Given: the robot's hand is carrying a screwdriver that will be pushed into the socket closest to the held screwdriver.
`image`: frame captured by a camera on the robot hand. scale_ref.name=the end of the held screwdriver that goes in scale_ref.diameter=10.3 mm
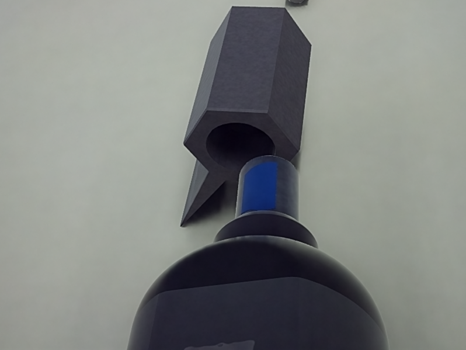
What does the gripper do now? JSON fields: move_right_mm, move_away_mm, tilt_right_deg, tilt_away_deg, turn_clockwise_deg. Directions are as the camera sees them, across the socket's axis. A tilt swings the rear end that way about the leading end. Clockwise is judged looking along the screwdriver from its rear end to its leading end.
{"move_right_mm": -6.2, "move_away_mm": 12.2, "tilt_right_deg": -3, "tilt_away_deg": 7, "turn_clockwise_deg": 0}
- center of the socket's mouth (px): x=240, y=148
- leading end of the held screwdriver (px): x=269, y=176
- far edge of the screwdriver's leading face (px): x=265, y=198
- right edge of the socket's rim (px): x=275, y=154
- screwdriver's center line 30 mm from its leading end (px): x=261, y=323
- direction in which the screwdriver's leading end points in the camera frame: [0.06, -0.62, 0.78]
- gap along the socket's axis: 17 mm
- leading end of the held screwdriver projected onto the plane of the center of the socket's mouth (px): x=279, y=110
